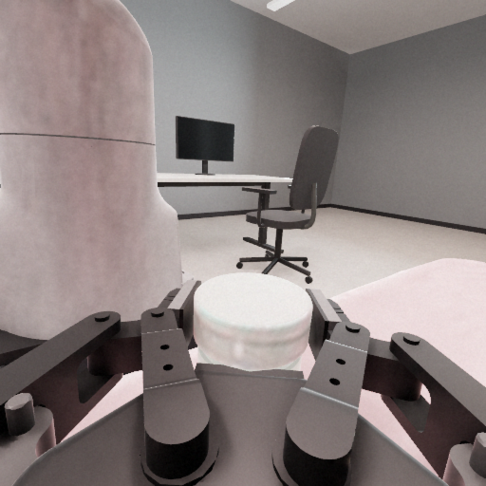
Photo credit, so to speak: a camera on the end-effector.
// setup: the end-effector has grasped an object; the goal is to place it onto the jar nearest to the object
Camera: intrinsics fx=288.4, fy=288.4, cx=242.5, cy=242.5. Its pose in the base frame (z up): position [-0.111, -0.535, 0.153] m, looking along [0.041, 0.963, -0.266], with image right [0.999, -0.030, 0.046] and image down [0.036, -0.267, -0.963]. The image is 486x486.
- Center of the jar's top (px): [250, 341]
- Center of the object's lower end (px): [250, 330]
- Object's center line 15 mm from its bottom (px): [252, 303]
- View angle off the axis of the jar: 55.8 degrees
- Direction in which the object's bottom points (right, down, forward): [-0.06, 0.96, 0.28]
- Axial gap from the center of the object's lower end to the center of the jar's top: 5.5 mm
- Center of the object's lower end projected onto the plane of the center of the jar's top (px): [250, 340]
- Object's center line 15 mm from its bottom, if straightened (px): [252, 303]
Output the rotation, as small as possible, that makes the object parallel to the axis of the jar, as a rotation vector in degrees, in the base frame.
[-1, -1, 0]
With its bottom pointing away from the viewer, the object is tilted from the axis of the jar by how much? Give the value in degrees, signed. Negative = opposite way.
+0.7
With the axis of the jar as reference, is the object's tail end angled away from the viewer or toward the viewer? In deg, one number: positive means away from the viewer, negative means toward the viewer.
-0.7
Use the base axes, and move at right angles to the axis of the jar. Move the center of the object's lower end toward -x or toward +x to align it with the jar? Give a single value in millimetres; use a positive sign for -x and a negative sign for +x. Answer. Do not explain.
0.0
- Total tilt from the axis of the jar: 0.9 degrees
